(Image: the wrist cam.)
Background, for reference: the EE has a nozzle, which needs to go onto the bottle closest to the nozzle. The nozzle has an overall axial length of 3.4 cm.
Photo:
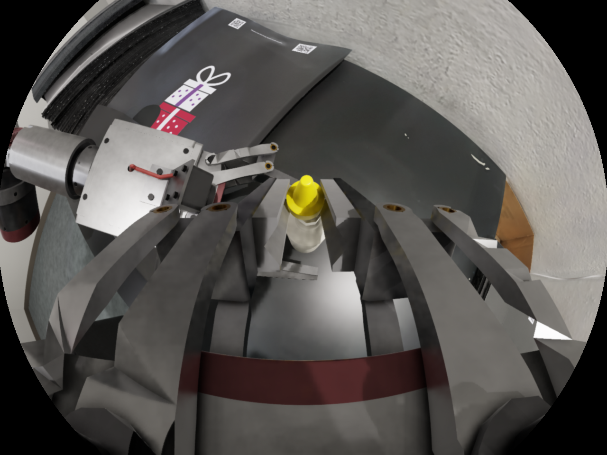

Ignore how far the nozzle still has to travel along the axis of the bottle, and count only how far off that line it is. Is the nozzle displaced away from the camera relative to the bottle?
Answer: Yes
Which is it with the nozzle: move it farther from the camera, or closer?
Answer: Move it closer to the camera, 1.9 mm.
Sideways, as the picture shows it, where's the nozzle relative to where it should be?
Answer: Too far left
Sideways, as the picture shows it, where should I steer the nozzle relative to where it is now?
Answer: Further right
